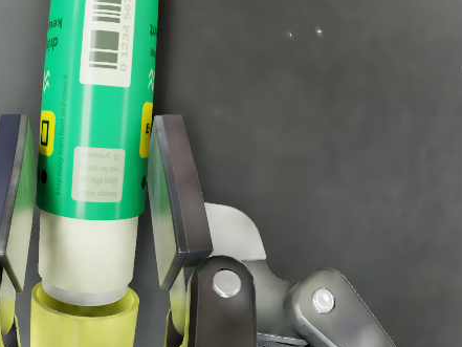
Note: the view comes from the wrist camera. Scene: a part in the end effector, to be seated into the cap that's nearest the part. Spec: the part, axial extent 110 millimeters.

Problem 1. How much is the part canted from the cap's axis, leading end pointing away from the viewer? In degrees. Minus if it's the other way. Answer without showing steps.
2

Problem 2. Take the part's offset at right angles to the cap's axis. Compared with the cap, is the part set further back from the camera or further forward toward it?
Further back

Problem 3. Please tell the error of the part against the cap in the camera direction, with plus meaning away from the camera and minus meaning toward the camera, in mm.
+2.5 mm

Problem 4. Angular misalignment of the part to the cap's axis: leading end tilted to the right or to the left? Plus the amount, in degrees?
right, 1 degree

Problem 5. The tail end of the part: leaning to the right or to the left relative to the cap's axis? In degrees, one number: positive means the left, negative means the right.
1

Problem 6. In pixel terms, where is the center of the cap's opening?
(85, 294)

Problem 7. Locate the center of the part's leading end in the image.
(84, 287)

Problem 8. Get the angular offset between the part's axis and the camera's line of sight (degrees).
64 degrees

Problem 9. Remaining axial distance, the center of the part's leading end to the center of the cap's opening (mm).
1.3 mm

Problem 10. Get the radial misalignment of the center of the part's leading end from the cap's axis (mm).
2.5 mm
